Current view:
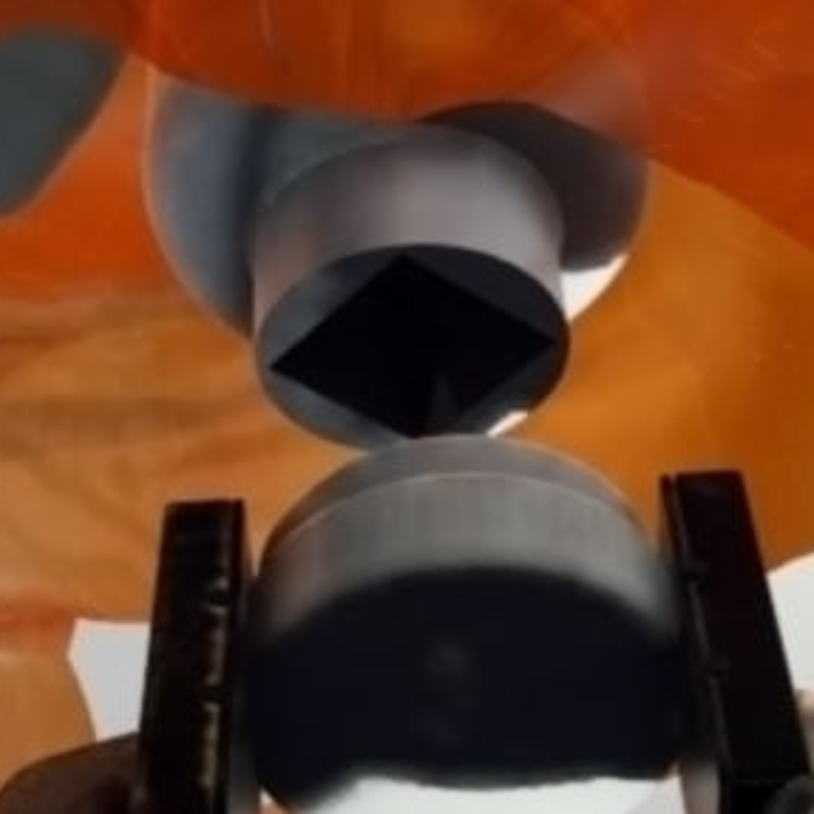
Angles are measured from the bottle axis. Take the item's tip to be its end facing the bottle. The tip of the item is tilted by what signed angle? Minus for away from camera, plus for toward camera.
-9.3°
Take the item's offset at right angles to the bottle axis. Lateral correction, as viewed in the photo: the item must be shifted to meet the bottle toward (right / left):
Left
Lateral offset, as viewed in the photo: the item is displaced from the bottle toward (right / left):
Right
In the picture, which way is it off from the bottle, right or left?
right
